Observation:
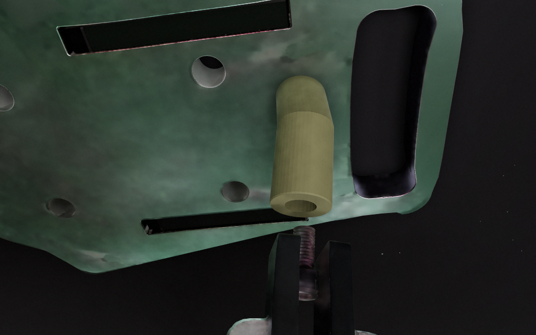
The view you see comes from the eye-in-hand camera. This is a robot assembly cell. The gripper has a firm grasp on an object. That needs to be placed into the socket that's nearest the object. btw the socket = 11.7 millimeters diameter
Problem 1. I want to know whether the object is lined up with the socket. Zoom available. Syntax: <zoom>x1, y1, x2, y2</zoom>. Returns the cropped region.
<zoom>240, 165, 410, 335</zoom>
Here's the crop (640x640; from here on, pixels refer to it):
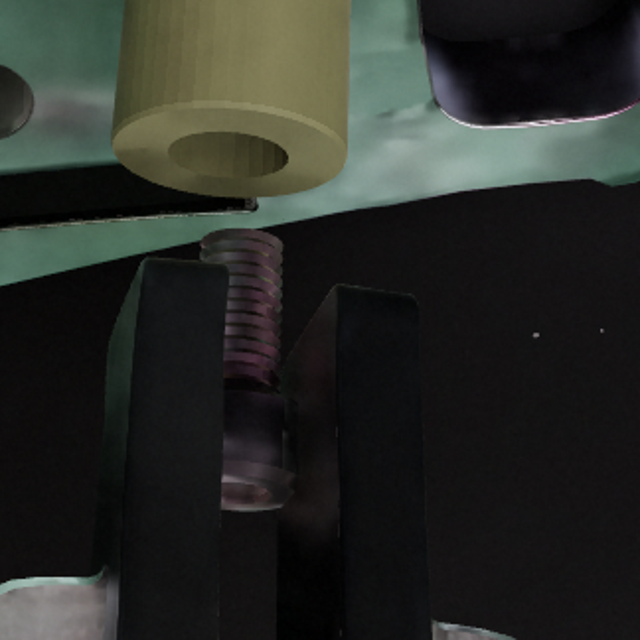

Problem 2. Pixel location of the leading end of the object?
(241, 245)

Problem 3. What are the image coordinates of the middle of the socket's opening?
(227, 155)

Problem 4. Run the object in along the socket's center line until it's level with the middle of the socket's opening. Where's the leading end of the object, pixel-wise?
(246, 161)

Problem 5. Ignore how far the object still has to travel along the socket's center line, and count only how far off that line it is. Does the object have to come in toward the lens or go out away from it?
in

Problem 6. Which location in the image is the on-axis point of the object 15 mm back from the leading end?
(236, 397)

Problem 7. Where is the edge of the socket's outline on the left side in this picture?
(167, 151)

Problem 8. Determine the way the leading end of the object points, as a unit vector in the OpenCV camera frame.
[0.08, -0.84, 0.54]

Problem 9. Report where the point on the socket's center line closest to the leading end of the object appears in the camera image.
(222, 240)

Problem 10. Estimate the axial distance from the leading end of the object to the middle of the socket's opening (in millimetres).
9

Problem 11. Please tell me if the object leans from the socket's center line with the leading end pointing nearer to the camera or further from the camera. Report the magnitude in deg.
5.1° further

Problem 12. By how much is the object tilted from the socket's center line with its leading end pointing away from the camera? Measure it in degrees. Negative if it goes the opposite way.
5.1

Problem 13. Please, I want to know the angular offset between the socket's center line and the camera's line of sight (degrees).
67.6

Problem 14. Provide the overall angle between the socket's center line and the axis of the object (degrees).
5.2
